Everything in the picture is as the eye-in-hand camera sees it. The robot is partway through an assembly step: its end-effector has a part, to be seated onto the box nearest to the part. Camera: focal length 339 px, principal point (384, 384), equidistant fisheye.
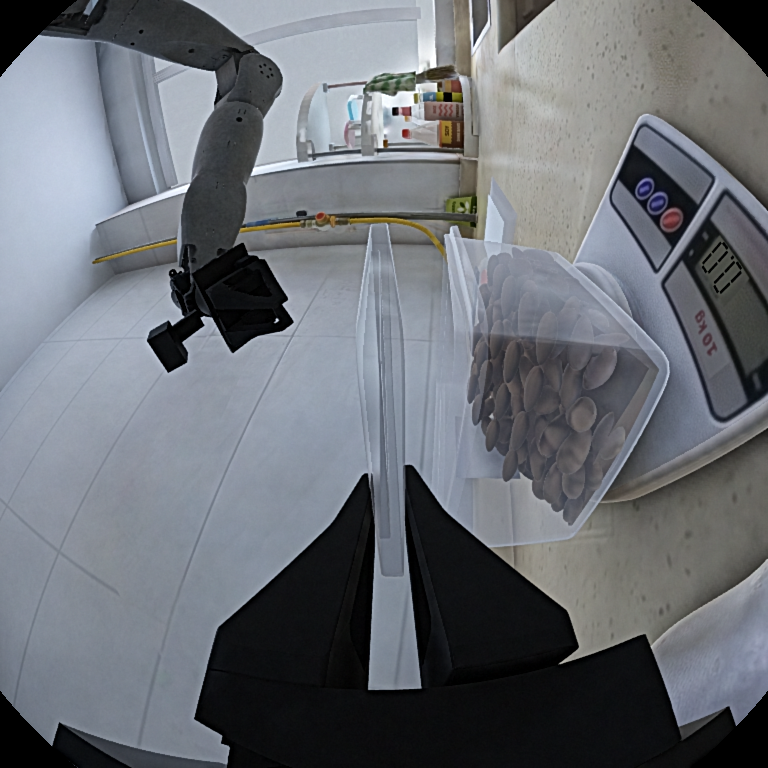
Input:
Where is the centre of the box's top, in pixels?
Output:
(442, 369)
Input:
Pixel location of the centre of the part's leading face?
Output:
(395, 372)
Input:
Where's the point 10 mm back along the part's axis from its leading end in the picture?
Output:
(375, 373)
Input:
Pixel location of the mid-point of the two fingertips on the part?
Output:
(388, 481)
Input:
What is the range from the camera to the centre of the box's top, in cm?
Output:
18.5 cm
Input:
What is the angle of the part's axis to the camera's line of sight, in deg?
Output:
88.7
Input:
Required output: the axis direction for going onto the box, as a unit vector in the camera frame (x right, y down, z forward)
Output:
[0.99, 0.06, -0.13]
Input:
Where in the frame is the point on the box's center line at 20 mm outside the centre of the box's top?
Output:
(405, 367)
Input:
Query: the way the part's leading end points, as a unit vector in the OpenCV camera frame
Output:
[1.00, -0.04, -0.01]
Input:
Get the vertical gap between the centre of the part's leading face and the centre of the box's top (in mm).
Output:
24
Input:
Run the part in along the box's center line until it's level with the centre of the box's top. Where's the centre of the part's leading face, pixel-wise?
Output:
(443, 375)
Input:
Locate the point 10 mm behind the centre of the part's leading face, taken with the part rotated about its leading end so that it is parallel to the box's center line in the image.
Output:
(375, 371)
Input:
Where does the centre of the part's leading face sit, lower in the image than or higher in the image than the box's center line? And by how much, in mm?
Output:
3 mm lower
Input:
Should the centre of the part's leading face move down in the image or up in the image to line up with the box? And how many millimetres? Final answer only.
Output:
3 mm up
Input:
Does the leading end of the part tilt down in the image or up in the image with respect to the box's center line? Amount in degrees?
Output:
5.7° up
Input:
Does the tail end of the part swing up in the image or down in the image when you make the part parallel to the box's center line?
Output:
up
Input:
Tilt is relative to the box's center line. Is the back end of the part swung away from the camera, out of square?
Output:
No
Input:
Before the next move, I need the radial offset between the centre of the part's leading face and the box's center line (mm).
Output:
15
